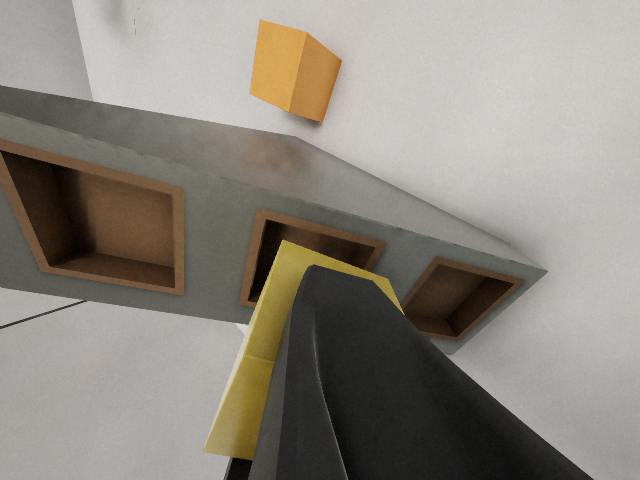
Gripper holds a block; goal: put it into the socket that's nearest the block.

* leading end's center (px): (315, 299)
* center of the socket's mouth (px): (307, 276)
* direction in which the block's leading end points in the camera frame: [0.00, -0.46, 0.89]
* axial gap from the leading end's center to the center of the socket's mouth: 13.1 mm
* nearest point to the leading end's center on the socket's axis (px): (307, 299)
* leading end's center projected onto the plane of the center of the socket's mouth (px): (314, 276)

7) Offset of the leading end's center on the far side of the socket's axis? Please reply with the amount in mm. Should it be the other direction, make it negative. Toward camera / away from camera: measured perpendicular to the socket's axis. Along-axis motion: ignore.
+0.5

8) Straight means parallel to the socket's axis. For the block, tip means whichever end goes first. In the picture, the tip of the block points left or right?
right

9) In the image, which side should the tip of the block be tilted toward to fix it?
Left

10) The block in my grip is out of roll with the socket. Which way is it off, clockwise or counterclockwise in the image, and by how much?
Clockwise, by 5°.

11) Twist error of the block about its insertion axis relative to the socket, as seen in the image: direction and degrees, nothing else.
clockwise 5°

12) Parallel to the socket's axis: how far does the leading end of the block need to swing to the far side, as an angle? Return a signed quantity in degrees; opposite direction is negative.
-5

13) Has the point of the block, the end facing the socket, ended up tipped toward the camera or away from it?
Away from it

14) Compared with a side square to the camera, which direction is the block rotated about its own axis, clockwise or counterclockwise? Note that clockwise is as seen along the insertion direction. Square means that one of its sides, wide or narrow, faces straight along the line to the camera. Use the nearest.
clockwise

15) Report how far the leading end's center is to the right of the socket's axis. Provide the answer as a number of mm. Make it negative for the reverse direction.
+3.1

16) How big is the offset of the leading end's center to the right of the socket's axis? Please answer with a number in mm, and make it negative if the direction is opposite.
+3.1
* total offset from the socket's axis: 3.1 mm
